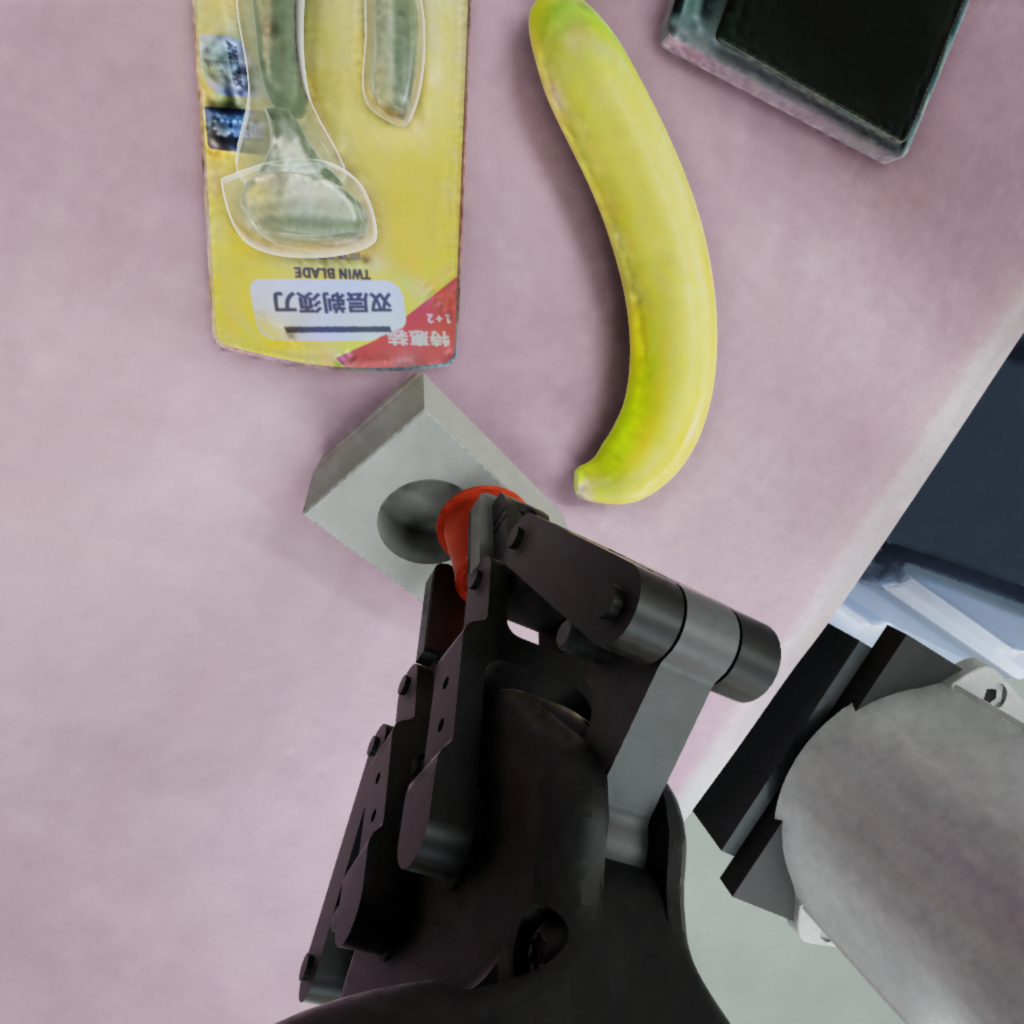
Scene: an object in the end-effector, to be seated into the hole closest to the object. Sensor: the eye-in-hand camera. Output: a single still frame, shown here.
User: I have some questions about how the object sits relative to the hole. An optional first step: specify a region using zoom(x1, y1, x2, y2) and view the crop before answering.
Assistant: zoom(270, 280, 640, 650)
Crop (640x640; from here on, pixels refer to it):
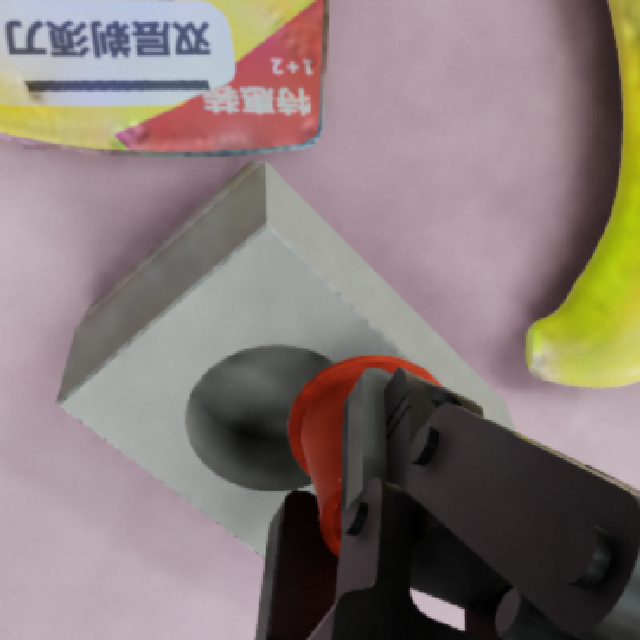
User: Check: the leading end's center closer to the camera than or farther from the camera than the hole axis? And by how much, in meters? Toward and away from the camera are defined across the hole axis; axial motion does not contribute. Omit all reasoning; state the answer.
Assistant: 0.0027 m closer
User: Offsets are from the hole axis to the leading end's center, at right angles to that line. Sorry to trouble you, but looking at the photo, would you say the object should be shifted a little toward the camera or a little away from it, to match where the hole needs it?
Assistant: away
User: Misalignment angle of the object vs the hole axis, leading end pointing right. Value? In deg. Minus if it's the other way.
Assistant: 1
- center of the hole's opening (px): x=276, y=421
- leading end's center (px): x=370, y=423
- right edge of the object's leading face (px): x=452, y=416
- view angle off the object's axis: 35°
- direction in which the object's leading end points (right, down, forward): [-0.12, -0.55, 0.82]
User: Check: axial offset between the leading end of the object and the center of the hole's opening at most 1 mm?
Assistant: no
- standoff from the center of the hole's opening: 0.0077 m
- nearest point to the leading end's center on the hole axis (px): x=277, y=444
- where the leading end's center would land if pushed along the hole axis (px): x=367, y=401
